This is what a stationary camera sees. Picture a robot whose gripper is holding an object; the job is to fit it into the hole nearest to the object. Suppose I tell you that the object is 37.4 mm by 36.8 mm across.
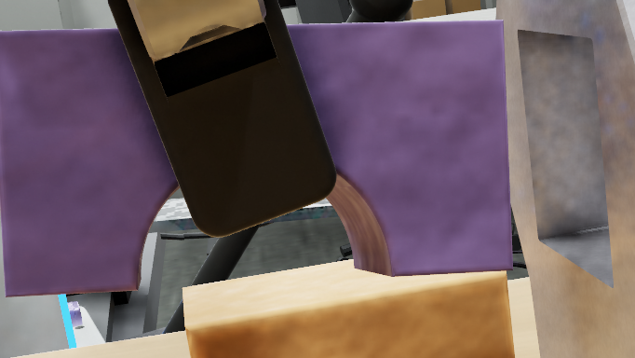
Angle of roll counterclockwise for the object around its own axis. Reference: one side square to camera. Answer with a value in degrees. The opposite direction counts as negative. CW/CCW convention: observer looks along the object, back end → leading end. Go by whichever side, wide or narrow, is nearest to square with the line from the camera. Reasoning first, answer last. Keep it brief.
Across its leading end, its midline runs from (473, 37) to (482, 266)
Square to the camera, that would run from (474, 36) to (480, 266)
So it's rolled about 3° counterclockwise
So: 3
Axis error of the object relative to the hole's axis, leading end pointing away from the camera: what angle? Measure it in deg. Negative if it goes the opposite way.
1
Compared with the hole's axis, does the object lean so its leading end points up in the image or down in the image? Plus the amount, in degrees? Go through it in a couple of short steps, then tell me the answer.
Leading end at (477, 152)
50 mm back along its center line: (170, 164)
If it were straight, that would be at (174, 202)
The difference has a component of 38.2 px up in the image
At about 6.34 px/mm, that's 38.2 / 6.34 = 6.0 mm
Its back end leans asin(6.0 / 50) = 7° that way, so its leading end points down in the image
So: down, 7°
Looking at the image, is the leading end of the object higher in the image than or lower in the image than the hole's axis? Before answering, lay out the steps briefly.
Leading end at (477, 152), hole at (562, 150)
Gap along the axis ≈ 14.0 mm
Pushed straight in, it lands at (559, 139)
Its miss has a component of 11.9 px up in the image
Scale that way ≈ 6.08 px/mm
Offset = 11.9 / 6.08 = 2.0 mm
So: higher
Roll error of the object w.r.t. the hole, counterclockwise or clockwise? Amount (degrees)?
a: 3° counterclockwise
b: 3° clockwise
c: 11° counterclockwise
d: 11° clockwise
c
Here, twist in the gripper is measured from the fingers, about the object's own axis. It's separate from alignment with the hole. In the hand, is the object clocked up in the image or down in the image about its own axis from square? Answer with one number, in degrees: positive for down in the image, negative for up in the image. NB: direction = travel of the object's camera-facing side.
-14
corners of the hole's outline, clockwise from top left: (516, 29), (592, 38), (614, 289), (538, 240)
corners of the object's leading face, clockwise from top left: (446, 53), (504, 18), (514, 270), (455, 263)
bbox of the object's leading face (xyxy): [446, 18, 514, 270]
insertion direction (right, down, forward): [0.98, -0.17, 0.12]
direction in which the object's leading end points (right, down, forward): [0.99, -0.05, 0.15]
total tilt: 7°
